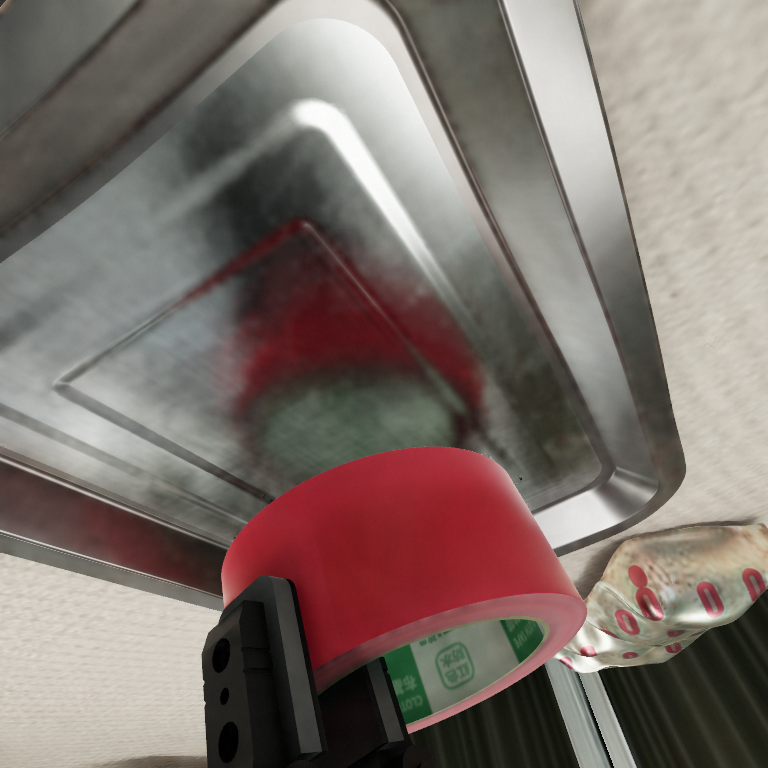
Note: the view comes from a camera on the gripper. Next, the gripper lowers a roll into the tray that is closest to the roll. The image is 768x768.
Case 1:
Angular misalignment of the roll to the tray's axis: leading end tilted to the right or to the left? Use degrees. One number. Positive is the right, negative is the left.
-7
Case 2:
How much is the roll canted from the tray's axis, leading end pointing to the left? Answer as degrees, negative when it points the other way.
+7
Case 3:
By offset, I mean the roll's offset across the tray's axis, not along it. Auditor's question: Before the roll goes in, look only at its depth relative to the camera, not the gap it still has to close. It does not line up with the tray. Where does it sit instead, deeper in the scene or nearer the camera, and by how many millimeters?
Deeper in the scene, 28.0 mm
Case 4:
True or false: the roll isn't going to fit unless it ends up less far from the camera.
True
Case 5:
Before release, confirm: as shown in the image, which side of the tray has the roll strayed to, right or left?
Right
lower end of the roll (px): (378, 547)
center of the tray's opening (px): (354, 479)
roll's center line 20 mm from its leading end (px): (396, 604)
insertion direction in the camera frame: [-0.19, -0.73, 0.66]
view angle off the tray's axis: 58 degrees
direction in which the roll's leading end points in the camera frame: [-0.30, -0.66, 0.69]
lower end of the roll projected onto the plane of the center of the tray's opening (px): (372, 519)
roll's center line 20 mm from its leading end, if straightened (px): (389, 608)
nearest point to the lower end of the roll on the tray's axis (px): (359, 510)
